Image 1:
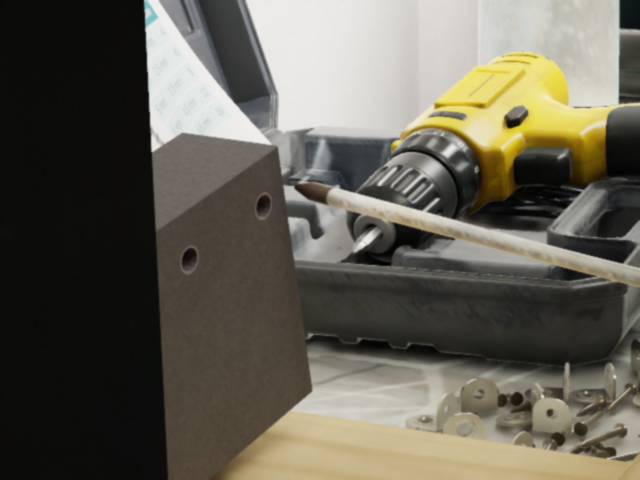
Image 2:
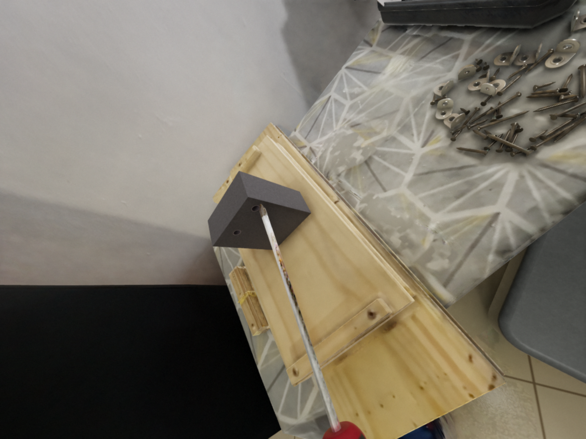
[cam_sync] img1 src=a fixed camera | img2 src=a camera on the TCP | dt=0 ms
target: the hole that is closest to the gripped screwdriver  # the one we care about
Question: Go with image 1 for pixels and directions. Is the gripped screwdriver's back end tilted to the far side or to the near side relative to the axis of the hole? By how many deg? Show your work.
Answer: Leading end at (295, 186)
50 mm back along its center line: (446, 223)
If it were straight, that would be at (452, 210)
The difference has a component of 2.9 px to the near side
At about 1.87 px/mm, that's 2.9 / 1.87 = 1.6 mm
Its back end leans asin(1.6 / 50) = 2° that way, so its leading end points to the far side
=> Near side, 2 deg

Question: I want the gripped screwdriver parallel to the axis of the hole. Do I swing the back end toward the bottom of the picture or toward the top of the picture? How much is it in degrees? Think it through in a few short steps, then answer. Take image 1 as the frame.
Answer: Leading end at (295, 186)
50 mm back along its center line: (446, 223)
If it were straight, that would be at (452, 210)
The difference has a component of 14.2 px toward the bottom of the picture
At about 3.79 px/mm, that's 14.2 / 3.79 = 3.7 mm
Its back end leans asin(3.7 / 50) = 4° that way, so its leading end points toward the top of the picture
=> Up, 4 deg

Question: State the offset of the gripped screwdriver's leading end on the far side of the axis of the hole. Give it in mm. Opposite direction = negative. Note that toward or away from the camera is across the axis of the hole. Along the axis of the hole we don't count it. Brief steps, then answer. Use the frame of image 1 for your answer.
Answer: Image 1: leading end at (295, 186), hole at (263, 206)
Image 2: leading end at (260, 204), hole at (255, 208)
Let g be the gap along the axis, d the offset away from image 1's camera, and s the offset downward in image 1
s ≈ -6.6 mm
In image 1 it looks 7.9 mm out along the axis: 0.83 g + 0.56 d = 7.9
In image 2 it looks 5.0 mm across the axis (right is positive): 0.95 d + 0.3 s = 5.0
Solving: g = 4.6 mm, d = 7.3 mm
=> +7.3
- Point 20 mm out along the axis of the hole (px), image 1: (324, 215)
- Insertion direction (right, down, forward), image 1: [-0.83, -0.14, 0.54]
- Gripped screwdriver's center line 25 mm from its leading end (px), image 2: (269, 229)
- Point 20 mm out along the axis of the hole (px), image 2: (261, 226)
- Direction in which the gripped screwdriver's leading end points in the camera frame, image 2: [-0.36, -0.80, 0.47]
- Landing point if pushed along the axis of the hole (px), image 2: (259, 200)
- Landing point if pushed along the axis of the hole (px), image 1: (281, 184)

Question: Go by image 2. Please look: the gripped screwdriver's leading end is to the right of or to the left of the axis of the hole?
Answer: Right
